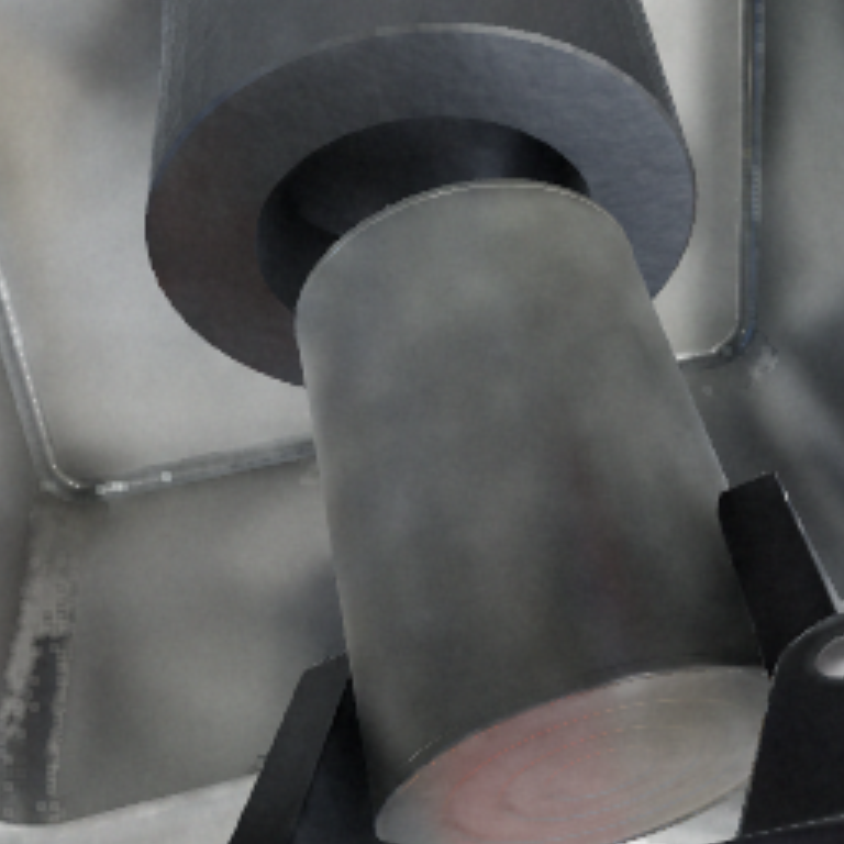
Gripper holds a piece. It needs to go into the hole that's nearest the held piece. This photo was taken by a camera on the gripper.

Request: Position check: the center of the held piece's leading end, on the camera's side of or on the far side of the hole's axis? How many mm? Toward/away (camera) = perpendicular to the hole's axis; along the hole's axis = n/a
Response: 3 mm to the camera's side

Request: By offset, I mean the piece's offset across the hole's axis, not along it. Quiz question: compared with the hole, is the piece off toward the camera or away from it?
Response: Toward it

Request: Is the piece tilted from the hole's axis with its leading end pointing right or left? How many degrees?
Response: 7 degrees left

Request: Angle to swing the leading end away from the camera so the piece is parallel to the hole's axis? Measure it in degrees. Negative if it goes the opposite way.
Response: 0

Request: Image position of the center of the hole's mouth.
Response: (428, 243)

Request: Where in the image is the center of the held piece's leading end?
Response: (467, 302)

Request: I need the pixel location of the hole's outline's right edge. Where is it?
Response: (597, 223)

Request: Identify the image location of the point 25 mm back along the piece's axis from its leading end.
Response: (514, 467)

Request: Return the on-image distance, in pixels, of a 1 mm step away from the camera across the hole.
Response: 4.9

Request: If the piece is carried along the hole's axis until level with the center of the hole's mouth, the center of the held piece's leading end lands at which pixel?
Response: (457, 225)

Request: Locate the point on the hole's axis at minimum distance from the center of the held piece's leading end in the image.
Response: (436, 320)

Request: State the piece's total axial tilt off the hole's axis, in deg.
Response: 7
